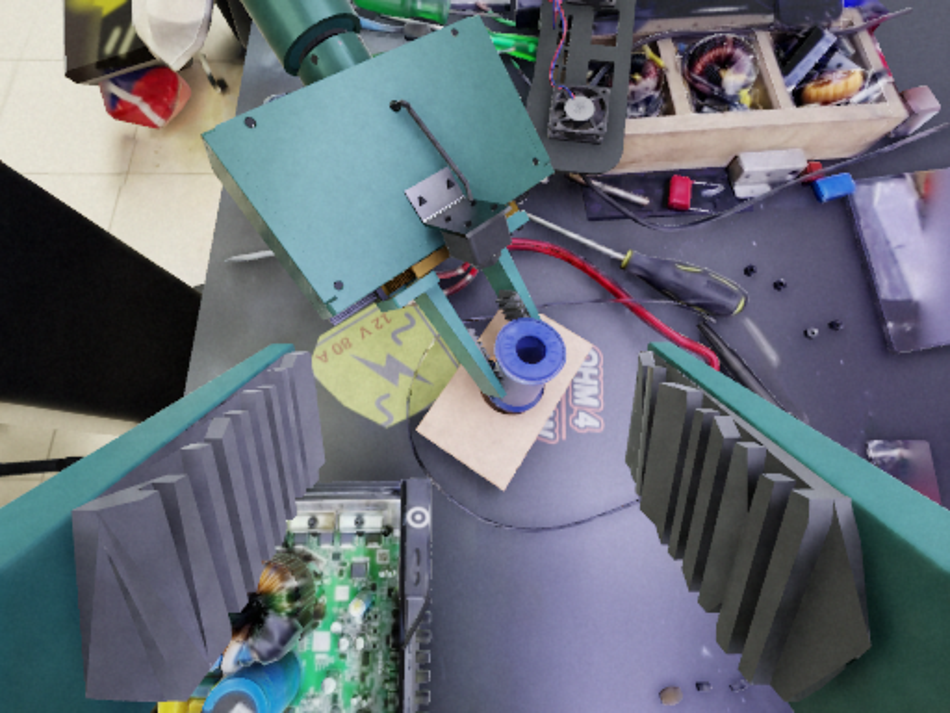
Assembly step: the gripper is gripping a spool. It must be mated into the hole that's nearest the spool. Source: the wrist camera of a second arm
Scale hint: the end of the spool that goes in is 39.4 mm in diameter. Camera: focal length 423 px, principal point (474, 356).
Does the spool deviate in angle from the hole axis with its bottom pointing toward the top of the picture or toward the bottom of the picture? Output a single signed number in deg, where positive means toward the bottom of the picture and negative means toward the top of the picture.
9

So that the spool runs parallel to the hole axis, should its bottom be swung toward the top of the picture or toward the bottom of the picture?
Up

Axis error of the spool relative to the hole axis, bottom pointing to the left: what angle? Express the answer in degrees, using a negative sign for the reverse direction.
5
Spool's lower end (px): (514, 383)
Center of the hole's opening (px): (510, 382)
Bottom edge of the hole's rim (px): (511, 415)
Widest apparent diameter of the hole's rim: 65 px
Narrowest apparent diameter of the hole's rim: 63 px
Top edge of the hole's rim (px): (510, 351)
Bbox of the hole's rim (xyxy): [479, 351, 543, 415]
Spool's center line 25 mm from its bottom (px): (521, 369)
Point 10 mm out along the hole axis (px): (512, 379)
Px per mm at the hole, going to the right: 1.5

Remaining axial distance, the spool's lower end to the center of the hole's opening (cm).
Hard to tell from nearly end-on: roughly 0.00 to 1.70 cm. A side view would help.
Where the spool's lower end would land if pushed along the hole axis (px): (513, 385)
